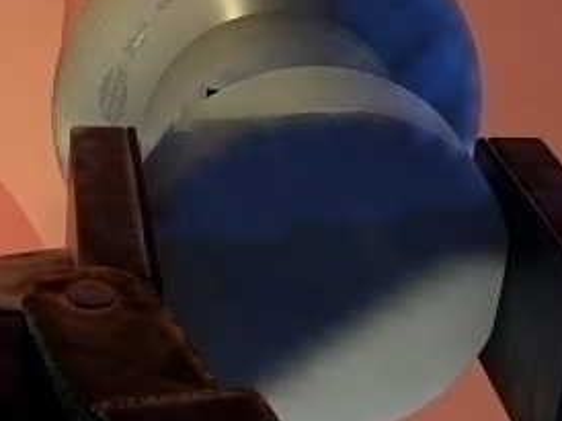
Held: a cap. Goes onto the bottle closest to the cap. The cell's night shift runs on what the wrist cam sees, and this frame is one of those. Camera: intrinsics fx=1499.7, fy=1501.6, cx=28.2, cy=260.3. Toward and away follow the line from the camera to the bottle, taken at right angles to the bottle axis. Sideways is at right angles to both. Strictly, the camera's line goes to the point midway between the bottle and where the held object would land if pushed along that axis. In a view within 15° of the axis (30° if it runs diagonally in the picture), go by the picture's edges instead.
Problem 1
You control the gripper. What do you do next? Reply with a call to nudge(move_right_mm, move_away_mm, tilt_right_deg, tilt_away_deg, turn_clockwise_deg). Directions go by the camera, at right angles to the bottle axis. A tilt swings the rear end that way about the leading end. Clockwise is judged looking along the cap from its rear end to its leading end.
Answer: nudge(0.4, -1.9, -1, -5, 0)
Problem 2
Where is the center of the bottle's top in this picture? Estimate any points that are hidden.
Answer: (286, 182)
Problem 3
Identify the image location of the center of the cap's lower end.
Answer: (300, 234)
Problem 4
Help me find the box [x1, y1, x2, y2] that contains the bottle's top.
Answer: [153, 54, 421, 302]
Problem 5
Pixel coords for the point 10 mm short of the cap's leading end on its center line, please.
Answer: (316, 278)
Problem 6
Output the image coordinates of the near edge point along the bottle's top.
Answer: (245, 61)
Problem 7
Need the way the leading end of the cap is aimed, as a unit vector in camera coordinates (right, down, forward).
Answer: [-0.01, -0.47, 0.88]
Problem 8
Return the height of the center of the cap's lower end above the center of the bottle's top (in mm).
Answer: 11.0 mm
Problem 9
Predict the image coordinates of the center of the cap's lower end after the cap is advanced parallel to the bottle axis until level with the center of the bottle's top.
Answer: (287, 198)
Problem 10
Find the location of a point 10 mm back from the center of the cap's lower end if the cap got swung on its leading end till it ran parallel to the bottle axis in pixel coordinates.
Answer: (312, 272)
